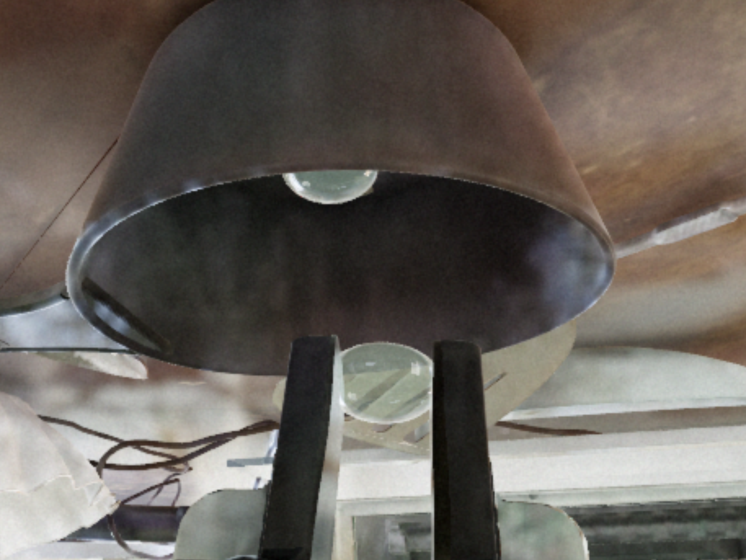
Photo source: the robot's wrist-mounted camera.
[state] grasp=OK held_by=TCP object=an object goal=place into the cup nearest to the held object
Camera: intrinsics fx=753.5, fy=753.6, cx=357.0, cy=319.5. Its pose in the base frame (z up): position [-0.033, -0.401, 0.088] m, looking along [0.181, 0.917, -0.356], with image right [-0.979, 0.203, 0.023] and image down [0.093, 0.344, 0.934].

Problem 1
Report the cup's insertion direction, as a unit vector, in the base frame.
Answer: [0.00, 0.00, -1.00]

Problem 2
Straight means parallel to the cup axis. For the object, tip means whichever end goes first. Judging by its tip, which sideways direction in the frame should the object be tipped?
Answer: Left

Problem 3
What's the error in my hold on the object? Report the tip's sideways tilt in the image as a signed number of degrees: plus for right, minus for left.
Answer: 4.7°

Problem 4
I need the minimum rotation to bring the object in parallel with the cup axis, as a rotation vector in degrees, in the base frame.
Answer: [-14, -2, 0]

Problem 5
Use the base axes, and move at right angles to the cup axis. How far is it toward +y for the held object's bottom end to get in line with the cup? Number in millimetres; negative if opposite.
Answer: -4.2

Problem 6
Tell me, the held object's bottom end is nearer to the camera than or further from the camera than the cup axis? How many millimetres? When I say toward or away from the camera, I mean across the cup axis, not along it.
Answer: further, 3.0 mm

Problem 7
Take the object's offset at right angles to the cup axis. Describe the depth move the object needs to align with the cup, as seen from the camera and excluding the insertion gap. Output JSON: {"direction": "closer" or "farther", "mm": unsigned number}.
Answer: {"direction": "closer", "mm": 3.0}

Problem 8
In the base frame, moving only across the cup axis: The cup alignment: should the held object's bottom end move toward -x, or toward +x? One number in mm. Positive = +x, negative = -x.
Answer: 5.9

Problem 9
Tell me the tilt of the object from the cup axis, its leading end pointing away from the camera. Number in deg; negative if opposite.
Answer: 12.9

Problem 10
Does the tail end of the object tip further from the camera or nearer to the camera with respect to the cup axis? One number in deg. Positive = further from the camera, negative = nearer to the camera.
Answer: -12.9

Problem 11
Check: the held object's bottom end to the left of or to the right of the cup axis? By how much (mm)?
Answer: right, 6.6 mm

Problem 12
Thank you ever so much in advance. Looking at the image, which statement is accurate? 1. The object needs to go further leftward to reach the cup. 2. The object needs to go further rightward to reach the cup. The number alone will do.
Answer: 1

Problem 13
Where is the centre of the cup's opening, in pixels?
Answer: [343, 303]

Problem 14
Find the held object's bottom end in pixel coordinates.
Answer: [384, 364]

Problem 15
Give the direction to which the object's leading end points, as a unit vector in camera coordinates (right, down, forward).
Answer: [0.06, -0.83, 0.55]

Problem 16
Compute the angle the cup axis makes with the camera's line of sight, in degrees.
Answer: 67.9°

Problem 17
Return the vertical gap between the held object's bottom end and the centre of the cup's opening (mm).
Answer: 10.1 mm

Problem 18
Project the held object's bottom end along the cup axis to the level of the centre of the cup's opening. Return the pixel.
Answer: [382, 309]

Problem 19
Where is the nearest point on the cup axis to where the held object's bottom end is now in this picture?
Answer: [344, 360]

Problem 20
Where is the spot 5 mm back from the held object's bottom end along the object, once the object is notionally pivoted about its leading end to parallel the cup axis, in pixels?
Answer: [385, 393]
